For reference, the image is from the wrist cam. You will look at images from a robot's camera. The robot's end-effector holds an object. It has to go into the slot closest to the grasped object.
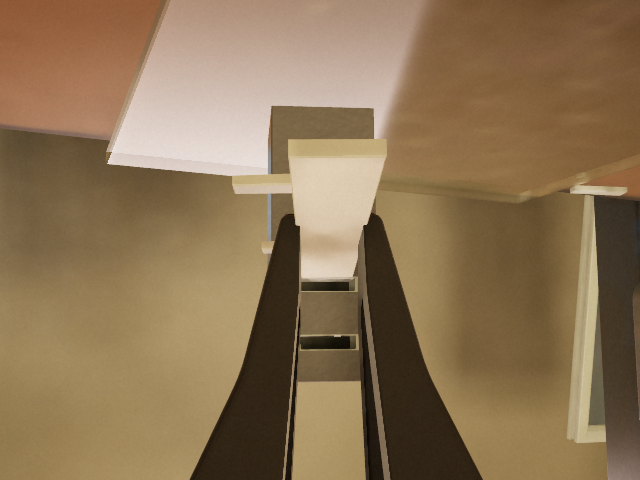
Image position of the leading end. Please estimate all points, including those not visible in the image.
(326, 272)
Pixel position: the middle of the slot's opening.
(327, 284)
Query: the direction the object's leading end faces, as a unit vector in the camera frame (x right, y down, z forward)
[0.00, 0.24, 0.97]
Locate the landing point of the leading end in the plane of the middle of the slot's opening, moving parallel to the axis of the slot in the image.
(326, 273)
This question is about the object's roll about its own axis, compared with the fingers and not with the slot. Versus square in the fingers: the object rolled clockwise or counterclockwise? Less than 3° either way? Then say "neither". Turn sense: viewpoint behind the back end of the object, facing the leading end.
neither
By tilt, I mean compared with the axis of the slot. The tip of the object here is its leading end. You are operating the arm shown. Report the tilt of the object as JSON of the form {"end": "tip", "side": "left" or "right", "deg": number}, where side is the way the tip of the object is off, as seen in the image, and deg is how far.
{"end": "tip", "side": "right", "deg": 6}
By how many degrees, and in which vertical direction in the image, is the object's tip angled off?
5° down
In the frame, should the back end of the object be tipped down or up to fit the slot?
down
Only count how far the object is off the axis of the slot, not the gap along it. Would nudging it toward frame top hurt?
Yes
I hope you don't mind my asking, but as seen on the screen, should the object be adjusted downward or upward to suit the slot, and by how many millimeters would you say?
Downward, 2.8 mm
